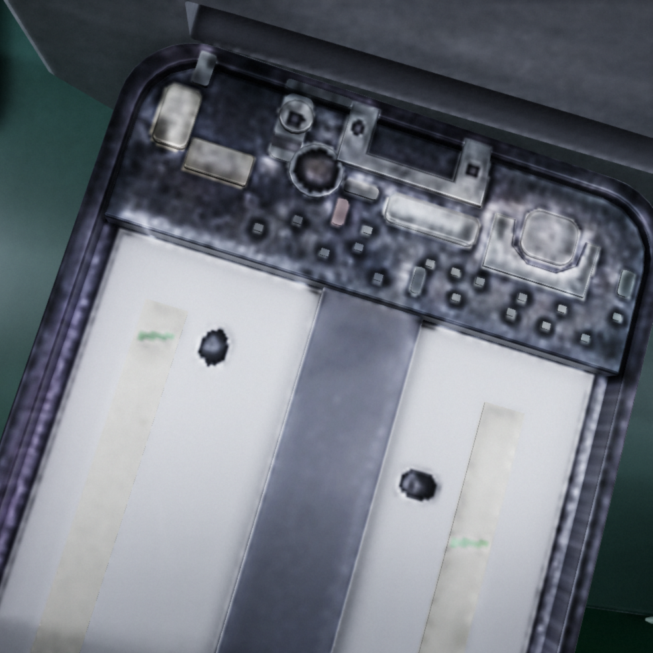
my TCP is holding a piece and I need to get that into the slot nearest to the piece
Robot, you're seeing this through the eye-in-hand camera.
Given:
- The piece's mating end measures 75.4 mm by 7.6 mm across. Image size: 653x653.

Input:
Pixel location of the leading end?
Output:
(414, 123)
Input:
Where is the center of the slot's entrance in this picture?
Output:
(476, 104)
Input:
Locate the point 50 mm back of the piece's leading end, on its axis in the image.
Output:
(311, 480)
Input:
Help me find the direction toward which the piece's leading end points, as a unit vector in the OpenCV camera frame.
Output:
[0.28, -0.95, 0.12]
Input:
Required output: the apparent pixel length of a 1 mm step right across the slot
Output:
7.5
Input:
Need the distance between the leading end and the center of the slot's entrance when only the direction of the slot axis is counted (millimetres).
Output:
3.8 mm
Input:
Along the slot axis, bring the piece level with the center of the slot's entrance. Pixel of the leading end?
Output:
(420, 96)
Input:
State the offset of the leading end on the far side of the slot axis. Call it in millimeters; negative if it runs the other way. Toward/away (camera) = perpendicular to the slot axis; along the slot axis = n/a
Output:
1.4
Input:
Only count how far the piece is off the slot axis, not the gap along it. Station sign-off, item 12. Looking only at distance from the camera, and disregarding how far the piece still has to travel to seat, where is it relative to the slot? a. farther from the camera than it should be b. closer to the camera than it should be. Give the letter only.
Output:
a
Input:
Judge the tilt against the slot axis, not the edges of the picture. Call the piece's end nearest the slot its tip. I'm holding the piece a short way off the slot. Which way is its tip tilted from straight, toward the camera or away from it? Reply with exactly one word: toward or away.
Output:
away
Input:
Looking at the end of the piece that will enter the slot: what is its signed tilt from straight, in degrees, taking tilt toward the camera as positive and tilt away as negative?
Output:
-4°
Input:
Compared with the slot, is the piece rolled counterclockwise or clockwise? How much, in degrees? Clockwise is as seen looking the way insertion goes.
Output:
0°
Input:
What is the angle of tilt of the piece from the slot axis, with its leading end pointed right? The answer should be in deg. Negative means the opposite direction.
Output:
2
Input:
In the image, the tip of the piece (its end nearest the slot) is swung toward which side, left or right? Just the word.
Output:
right
